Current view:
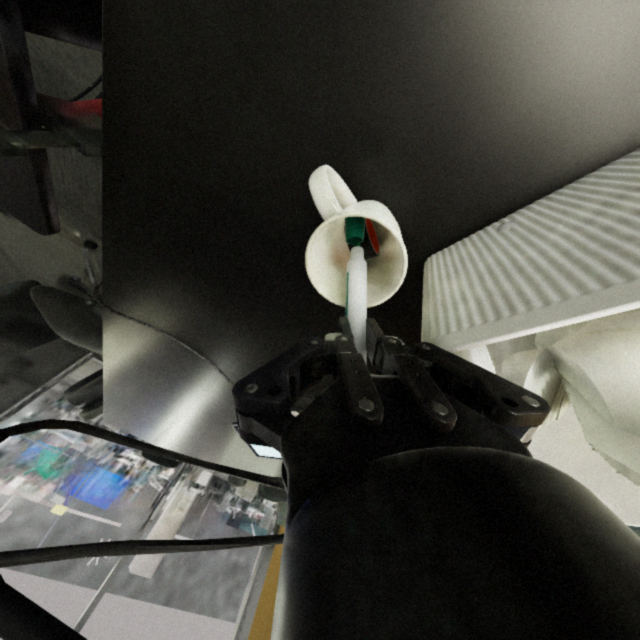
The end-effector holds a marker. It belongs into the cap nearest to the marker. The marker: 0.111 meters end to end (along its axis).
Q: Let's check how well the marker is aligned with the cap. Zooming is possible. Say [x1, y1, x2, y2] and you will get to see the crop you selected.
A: [310, 200, 410, 300]
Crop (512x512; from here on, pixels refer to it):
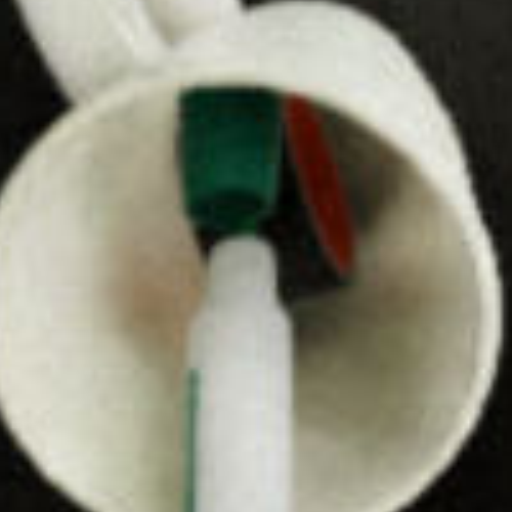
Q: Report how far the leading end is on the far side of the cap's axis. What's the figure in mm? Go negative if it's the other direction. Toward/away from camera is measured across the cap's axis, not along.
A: -1.8
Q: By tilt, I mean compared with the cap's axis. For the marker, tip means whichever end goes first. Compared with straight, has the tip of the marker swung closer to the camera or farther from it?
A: farther
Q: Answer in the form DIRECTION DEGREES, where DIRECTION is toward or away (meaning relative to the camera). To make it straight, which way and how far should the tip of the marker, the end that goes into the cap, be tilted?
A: toward 6
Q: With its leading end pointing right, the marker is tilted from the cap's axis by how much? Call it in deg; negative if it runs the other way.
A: -1
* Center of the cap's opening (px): [229, 207]
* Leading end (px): [242, 218]
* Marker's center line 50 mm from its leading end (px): [237, 480]
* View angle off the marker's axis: 56°
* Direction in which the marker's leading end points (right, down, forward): [0.06, -0.97, 0.22]
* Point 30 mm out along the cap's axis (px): [223, 366]
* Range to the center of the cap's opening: 20.7 cm
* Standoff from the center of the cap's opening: 3.0 mm
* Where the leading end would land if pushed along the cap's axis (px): [242, 202]
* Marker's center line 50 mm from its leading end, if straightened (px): [232, 489]
